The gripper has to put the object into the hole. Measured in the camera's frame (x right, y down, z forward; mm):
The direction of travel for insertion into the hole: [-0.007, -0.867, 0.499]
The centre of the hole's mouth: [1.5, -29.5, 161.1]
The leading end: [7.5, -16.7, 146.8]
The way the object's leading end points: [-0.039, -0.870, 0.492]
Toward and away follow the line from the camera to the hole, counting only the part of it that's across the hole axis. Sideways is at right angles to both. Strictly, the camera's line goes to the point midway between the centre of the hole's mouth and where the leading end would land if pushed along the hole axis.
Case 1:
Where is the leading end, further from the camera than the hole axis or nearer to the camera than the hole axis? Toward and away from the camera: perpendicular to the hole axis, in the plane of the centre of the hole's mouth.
nearer
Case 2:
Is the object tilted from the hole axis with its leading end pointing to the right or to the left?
left
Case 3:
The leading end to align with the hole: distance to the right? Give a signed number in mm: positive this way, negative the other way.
-6.1
